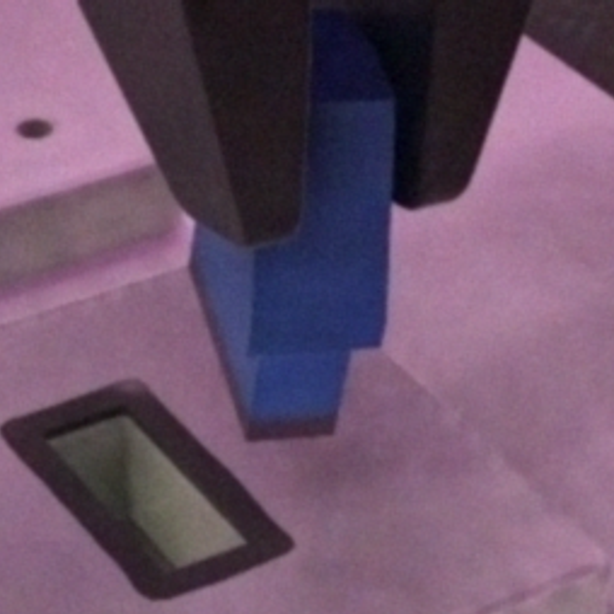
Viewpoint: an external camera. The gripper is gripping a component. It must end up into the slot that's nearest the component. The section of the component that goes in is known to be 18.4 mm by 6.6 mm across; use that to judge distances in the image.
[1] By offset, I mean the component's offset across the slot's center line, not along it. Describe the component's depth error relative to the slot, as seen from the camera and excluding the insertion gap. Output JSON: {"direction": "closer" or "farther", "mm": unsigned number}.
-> {"direction": "farther", "mm": 5}
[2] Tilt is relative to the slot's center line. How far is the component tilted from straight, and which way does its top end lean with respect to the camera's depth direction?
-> 8 degrees, top end toward the camera
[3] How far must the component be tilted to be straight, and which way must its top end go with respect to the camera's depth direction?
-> 8 degrees, top end away from the camera
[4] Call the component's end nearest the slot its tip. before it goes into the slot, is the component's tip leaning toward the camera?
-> no
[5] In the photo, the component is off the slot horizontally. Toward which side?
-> The right side
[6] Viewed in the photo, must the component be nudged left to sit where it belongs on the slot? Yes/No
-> Yes
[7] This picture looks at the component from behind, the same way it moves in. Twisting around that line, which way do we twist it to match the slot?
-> Counterclockwise.
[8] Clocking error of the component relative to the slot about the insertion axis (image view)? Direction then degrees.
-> CW 16 deg
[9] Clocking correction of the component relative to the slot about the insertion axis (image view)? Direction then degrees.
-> CCW 16 deg
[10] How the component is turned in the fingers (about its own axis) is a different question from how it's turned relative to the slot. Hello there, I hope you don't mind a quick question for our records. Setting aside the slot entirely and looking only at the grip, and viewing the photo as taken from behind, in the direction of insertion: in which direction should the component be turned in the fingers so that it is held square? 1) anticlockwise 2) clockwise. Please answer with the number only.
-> 1
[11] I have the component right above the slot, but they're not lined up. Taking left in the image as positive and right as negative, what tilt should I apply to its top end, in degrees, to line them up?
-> 7°
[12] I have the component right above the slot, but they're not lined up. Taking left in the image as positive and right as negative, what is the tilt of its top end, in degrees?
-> -7°
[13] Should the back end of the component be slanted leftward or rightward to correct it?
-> It should be slanted leftward.
